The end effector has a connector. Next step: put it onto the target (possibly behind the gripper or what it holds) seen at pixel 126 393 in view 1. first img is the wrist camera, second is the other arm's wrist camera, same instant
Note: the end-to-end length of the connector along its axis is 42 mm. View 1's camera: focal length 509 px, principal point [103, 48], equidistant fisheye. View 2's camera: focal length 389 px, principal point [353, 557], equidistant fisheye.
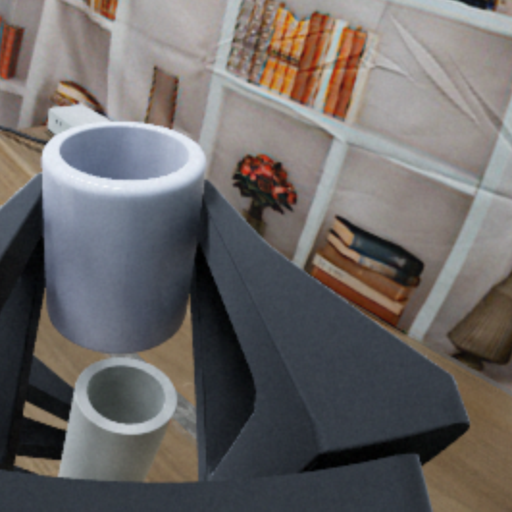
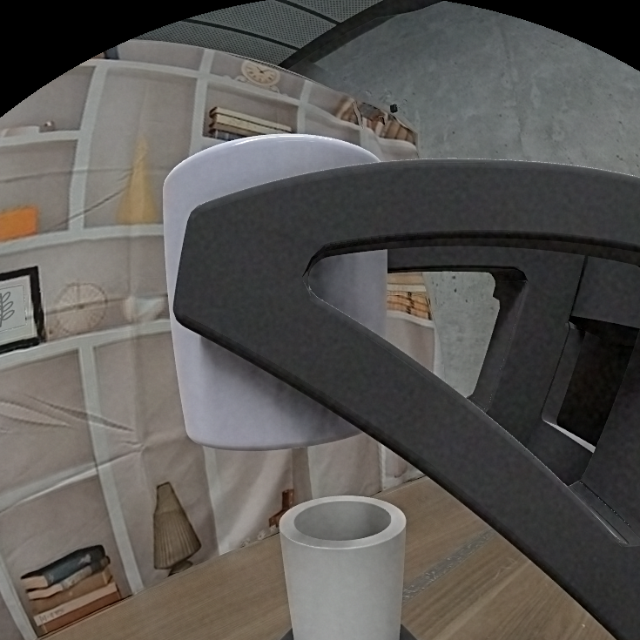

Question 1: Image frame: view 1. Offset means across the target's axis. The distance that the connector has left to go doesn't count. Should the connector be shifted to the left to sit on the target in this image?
No
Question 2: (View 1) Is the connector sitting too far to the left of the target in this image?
Yes
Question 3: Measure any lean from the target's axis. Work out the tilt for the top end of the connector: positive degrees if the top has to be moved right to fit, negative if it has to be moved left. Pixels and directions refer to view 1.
+6°
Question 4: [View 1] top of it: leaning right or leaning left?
left
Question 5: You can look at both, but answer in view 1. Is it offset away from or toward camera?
Away
